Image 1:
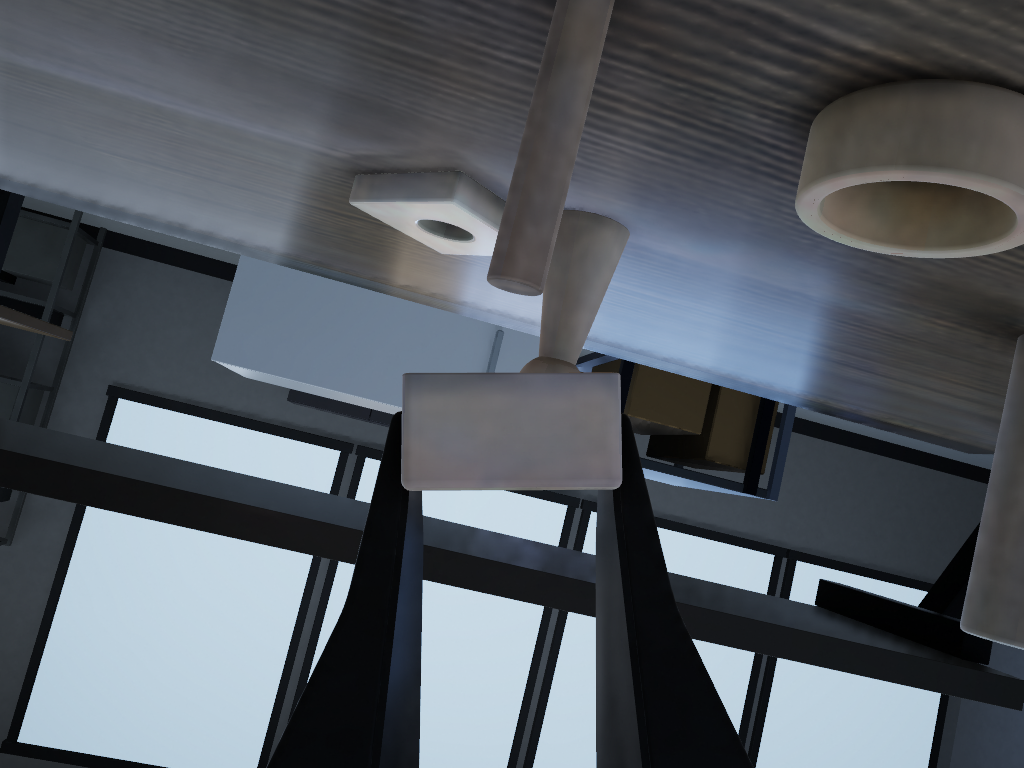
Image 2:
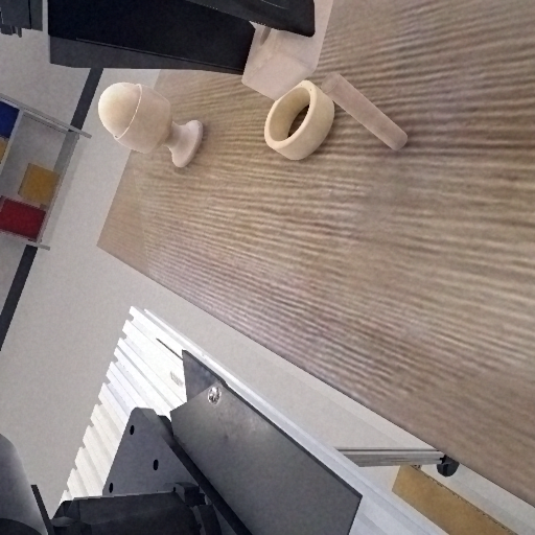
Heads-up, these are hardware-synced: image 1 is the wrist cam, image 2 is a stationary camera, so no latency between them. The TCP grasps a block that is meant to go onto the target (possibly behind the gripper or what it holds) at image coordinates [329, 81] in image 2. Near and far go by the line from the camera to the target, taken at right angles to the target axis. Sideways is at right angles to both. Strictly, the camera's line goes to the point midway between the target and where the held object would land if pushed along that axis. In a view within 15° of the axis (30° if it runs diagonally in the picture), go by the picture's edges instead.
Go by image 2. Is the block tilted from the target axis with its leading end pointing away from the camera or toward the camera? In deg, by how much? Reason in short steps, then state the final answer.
Leading end at [302, 53]
10 mm back along its center line: [279, 39]
If it were straight, that would be at [283, 37]
The difference has a component of 2.4 px away from the camera
At about 1.3 px/mm, that's 2.4 / 1.3 = 1.8 mm
Its rear end leans asin(1.8 / 10) = 10° that way, so its leading end points toward the camera
Answer: Toward, 10°
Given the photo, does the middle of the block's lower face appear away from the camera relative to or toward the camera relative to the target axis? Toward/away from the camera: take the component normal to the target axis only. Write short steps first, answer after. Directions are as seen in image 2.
Image 2: leading end at [302, 53], target at [329, 81]
Image 1: leading end at [510, 382], target at [513, 287]
Let g be the gap along the axis, d the offset away from image 2's camera, and s the offset downward in image 2
s ≈ -1.5 mm
In image 2 it looks 13.9 mm out along the axis: 0.83 g + 0.56 d = 13.9
In image 1 it looks 2.9 mm across the axis (right is positive): 0.78 d + 0.63 s = 2.9
Solving: g = 13.4 mm, d = 4.9 mm
Answer: Away
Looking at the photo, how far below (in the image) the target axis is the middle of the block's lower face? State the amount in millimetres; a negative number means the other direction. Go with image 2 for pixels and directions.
-1.5
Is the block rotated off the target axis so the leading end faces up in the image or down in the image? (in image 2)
Up
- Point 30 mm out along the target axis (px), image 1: [465, 485]
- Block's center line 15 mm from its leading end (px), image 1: [510, 482]
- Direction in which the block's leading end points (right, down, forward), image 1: [-0.01, -1.00, 0.10]
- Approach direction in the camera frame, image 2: [0.73, 0.27, 0.63]
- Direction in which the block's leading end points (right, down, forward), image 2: [0.86, 0.28, 0.42]
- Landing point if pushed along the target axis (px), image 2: [326, 73]
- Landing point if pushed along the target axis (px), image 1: [531, 298]
